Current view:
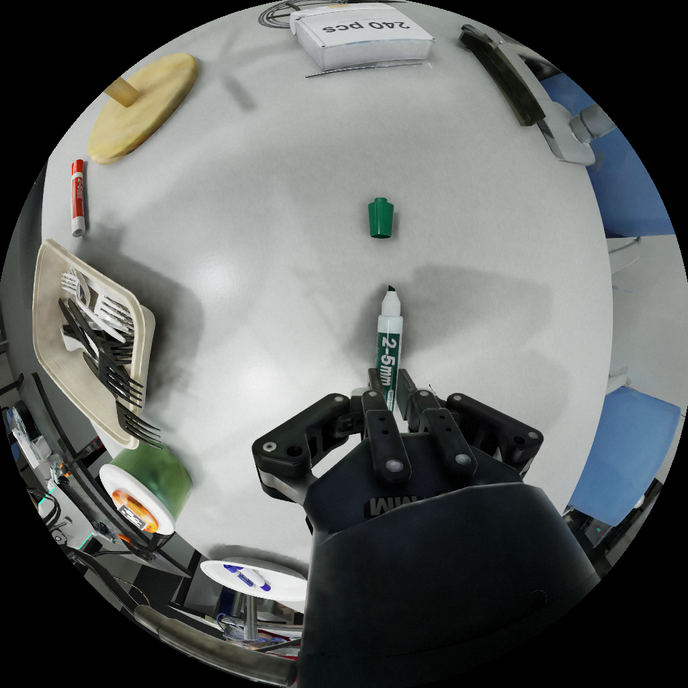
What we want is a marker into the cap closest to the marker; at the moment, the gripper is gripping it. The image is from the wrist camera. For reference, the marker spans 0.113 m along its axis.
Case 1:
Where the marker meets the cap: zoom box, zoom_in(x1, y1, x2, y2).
zoom_in(300, 200, 450, 350)
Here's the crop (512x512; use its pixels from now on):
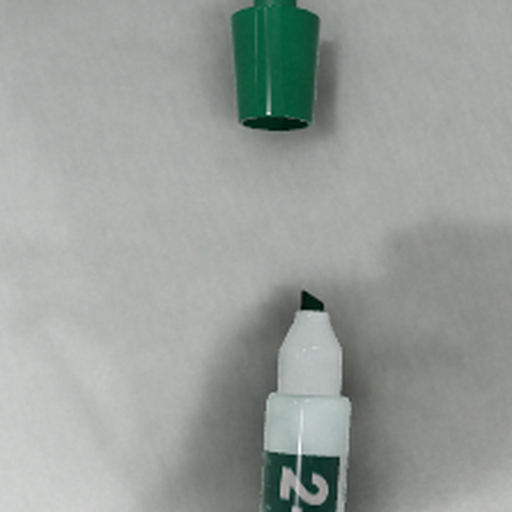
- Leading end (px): (308, 289)
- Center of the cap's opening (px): (275, 123)
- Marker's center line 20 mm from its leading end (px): (304, 386)
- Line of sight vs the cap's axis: 78.5°
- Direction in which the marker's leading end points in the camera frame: [0.04, -0.99, -0.13]

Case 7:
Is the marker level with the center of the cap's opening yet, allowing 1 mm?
No
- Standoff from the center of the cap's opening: 34.1 mm
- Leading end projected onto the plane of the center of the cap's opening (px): (310, 127)
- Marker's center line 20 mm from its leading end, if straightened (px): (305, 385)

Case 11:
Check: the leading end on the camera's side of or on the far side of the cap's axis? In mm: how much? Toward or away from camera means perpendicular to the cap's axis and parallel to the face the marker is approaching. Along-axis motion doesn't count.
Hard to tell from this view: probably between 0.0 mm and 11.0 mm to the far side. I'd look again from closer, or from another side.

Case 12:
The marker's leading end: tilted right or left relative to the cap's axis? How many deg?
0.4° right
